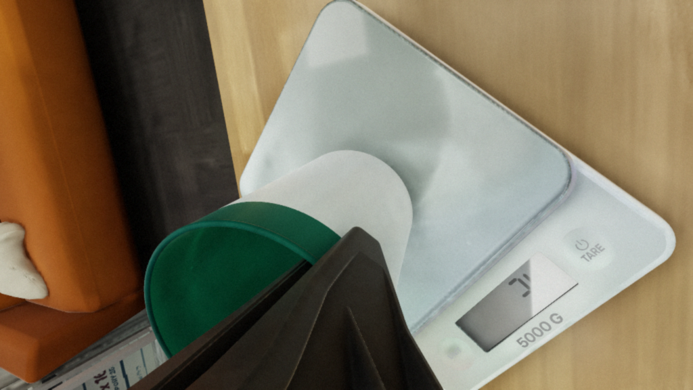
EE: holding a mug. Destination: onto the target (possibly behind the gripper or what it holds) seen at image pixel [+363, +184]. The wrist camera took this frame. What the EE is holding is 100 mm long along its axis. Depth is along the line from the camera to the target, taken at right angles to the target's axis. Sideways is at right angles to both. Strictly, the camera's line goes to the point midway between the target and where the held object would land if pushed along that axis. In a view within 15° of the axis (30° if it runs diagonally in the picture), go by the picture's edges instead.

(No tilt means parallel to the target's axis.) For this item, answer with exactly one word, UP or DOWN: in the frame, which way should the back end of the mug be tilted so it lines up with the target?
UP
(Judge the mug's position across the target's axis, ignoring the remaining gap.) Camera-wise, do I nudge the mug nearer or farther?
nearer
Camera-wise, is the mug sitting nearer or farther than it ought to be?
farther
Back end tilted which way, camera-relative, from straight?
Toward the camera.
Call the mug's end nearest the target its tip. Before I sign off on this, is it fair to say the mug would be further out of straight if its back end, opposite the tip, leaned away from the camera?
No
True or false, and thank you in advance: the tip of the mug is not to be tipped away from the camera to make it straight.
True
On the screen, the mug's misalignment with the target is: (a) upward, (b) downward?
(b) downward
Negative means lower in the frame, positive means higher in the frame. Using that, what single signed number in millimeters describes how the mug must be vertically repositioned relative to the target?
+9.1 mm
